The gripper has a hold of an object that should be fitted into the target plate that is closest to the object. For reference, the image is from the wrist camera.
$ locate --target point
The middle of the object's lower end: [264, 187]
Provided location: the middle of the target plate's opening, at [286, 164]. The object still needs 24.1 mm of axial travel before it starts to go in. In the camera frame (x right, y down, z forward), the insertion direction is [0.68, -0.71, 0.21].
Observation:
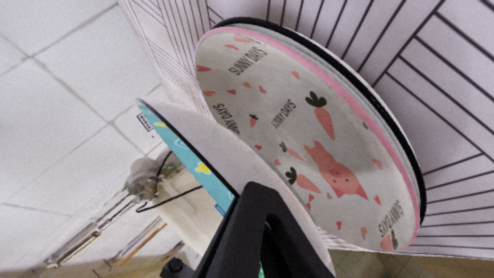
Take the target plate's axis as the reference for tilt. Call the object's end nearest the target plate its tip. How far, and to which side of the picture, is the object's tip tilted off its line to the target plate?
3.6° to the right

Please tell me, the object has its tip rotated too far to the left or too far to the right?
Too far to the right.

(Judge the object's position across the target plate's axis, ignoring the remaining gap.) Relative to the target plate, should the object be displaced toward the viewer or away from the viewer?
Toward the viewer

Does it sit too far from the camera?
Yes.

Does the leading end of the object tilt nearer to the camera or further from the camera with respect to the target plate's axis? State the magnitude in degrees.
Further, 0.5 deg

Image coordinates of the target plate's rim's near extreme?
[346, 102]

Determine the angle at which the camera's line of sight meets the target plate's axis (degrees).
69.9 deg

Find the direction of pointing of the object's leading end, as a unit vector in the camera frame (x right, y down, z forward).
[0.72, -0.66, 0.22]

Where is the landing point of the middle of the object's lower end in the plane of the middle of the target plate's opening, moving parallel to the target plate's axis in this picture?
[284, 167]

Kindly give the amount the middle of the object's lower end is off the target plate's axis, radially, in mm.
9.0 mm
